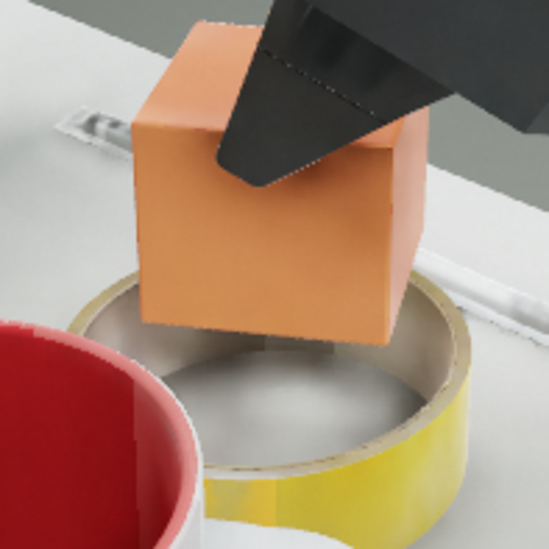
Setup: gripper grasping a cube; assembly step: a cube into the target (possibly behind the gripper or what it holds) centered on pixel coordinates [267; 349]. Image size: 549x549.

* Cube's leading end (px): (290, 273)
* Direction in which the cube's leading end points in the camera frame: [-0.09, 0.88, 0.47]
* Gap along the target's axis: 10 mm
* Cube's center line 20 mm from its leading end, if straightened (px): (289, 195)
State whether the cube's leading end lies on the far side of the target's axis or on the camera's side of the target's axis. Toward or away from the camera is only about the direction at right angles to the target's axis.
Far side
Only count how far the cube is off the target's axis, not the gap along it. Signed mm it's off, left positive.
-5 mm
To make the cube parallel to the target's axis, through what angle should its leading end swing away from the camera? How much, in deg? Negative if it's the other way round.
+1
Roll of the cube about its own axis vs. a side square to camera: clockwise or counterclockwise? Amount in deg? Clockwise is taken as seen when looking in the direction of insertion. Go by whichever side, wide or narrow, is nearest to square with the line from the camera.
Clockwise, 13°
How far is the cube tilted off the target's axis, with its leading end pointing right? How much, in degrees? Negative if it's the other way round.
0
